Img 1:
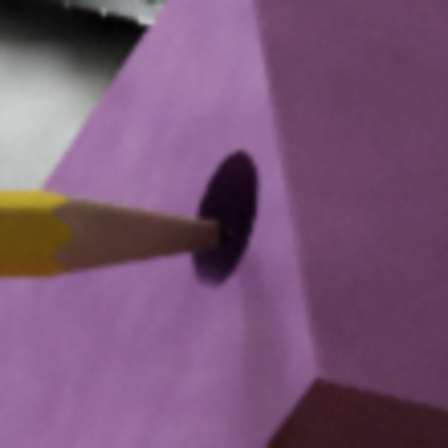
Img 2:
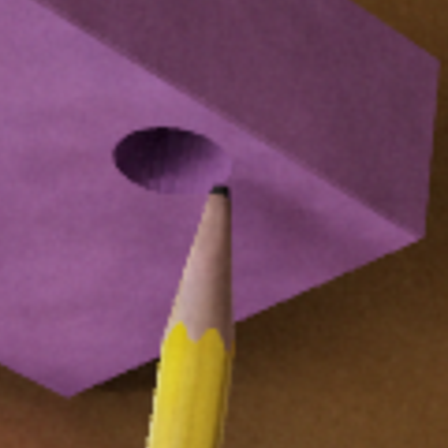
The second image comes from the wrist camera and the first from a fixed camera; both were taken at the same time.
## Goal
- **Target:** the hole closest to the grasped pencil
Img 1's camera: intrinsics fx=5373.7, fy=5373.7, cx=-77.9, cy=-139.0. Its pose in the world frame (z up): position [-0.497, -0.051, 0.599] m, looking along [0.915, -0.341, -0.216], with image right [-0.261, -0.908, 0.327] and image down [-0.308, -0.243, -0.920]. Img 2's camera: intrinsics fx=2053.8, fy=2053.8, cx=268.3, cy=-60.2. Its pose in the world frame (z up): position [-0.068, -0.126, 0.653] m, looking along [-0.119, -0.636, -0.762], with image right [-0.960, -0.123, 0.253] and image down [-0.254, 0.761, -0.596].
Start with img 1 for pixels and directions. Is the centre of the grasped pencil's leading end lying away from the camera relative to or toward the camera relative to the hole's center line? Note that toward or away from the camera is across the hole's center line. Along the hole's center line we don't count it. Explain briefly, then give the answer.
Img 1: leading end at x=231, y=235, hole at x=225, y=220
Img 2: leading end at x=221, y=184, hole at x=172, y=162
Let g be the gap along the axis, d the offset away from img 1's camera, and s the offset downward in img 1
s ≈ 1.1 mm
In img 1 it looks -0.8 mm out along the axis: 0.91 g + 0.41 d = -0.8
In img 2 it looks 5.3 mm across the axis (right is positive): -0.99 d + 0.17 s = 5.3
Solving: g = 1.4 mm, d = -5.2 mm
Final answer: toward
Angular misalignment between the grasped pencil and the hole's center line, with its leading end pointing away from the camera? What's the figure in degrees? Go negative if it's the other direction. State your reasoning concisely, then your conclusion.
If it were straight, the grasped pencil would be seen about 66° from end-on
It's seen about 68° from end-on
Its tail end leans 68 - 66 = 2° away from the camera, so its leading end points toward the camera
Final answer: -2
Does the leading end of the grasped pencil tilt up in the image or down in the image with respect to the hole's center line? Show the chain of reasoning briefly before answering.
Leading end at x=231, y=235
10 mm back along its center line: x=122, y=235
If it were straight, that would be at x=126, y=209
The difference has a component of 26.1 px down in the image
At about 11.82 px/mm, that's 26.1 / 11.82 = 2.2 mm
Its tail end leans asin(2.2 / 10) = 13° that way, so its leading end points up in the image
Final answer: up
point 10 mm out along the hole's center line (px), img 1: x=121, y=194
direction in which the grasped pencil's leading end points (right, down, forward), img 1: [0.95, 0.02, 0.32]
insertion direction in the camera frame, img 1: [0.91, 0.24, 0.34]
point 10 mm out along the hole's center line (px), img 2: x=156, y=246
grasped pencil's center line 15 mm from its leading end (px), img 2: x=199, y=327
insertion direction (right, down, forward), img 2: [0.12, -0.76, 0.64]
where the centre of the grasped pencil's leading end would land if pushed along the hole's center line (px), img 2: x=223, y=172
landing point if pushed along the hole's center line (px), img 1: x=246, y=239
